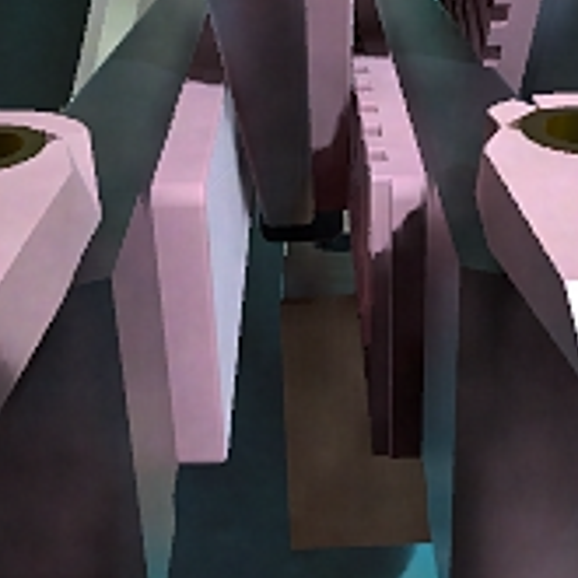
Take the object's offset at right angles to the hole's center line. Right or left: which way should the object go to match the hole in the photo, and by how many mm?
Right, 9.2 mm

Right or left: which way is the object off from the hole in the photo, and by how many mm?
Left, 9.2 mm

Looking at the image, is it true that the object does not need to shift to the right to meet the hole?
No

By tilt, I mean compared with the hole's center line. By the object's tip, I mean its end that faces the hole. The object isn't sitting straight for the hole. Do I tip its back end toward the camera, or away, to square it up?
Away

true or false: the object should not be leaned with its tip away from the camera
true

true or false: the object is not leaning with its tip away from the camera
false
